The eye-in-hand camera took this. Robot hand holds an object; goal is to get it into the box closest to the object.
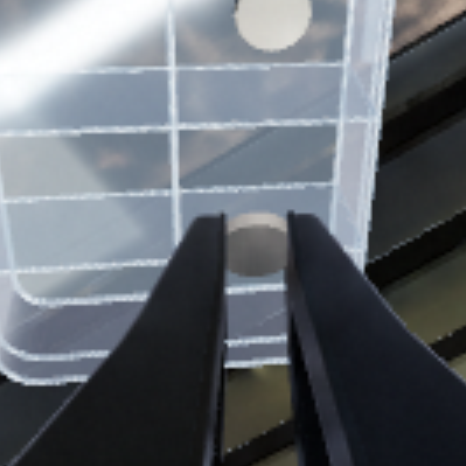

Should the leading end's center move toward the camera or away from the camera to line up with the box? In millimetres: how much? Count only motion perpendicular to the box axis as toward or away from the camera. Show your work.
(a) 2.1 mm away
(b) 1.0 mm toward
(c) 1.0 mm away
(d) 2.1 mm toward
Leading end at [255, 232], box at [276, 192]
Gap along the axis ≈ 6.2 mm
Pushed straight in, it lands at [250, 208]
Its miss has a component of 10.6 px away from the camera
Scale that way ≈ 5.16 px/mm
Offset = 10.6 / 5.16 = 2.1 mm
Answer: d

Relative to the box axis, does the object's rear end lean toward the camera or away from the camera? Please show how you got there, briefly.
Leading end at [255, 232]
10 mm back along its center line: [258, 286]
If it were straight, that would be at [264, 276]
The difference has a component of 10.1 px away from the camera
At about 5.37 px/mm, that's 10.1 / 5.37 = 1.9 mm
Its rear end leans asin(1.9 / 10) = 11° that way, so its leading end points toward the camera
Answer: Away
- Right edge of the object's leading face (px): [294, 227]
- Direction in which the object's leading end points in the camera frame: [-0.08, -0.67, 0.73]
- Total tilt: 13°
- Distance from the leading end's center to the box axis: 4.9 mm
